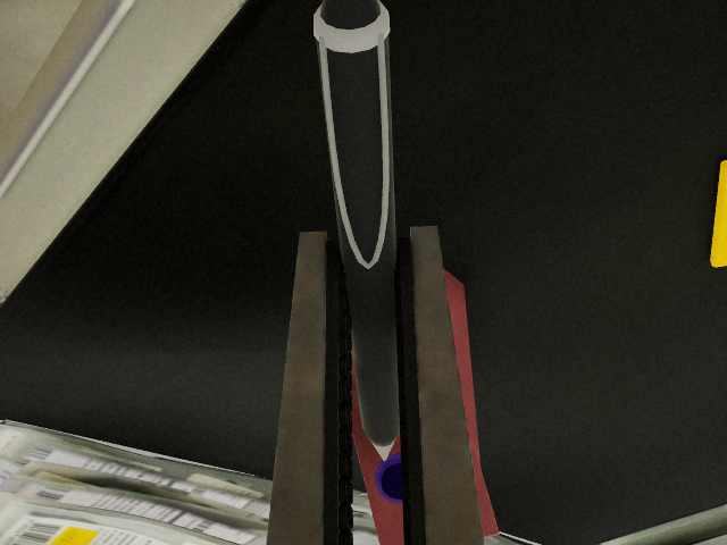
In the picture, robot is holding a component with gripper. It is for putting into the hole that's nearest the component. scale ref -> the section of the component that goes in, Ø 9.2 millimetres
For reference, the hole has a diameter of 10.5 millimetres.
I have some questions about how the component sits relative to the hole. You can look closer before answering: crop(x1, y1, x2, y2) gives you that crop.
crop(310, 400, 440, 530)
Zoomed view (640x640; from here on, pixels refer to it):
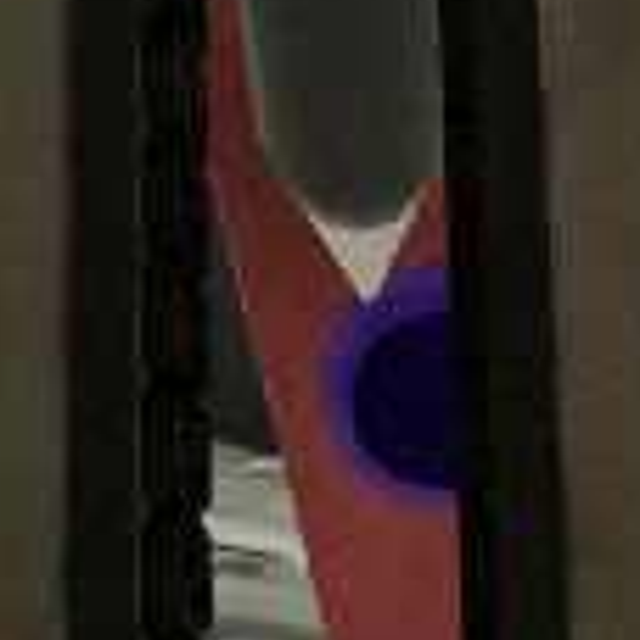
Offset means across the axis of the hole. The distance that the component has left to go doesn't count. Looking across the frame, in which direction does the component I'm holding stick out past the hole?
To the left.
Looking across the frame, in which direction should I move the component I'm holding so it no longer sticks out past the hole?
To the right.
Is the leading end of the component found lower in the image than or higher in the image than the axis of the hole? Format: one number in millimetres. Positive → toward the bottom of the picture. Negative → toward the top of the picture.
-4.2
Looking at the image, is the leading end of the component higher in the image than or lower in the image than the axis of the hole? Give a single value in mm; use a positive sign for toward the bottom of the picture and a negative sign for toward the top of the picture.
-4.2
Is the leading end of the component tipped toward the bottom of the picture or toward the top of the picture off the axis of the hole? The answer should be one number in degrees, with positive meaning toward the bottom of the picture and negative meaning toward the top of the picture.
20
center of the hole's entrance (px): (440,385)
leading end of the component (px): (368,293)
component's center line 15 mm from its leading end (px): (358,161)
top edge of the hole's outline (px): (439,282)
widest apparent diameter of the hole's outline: 206 px
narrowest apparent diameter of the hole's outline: 198 px
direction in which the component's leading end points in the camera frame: [0.05, 0.60, 0.80]
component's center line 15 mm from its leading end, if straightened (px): (361,270)
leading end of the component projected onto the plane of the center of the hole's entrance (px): (372,303)
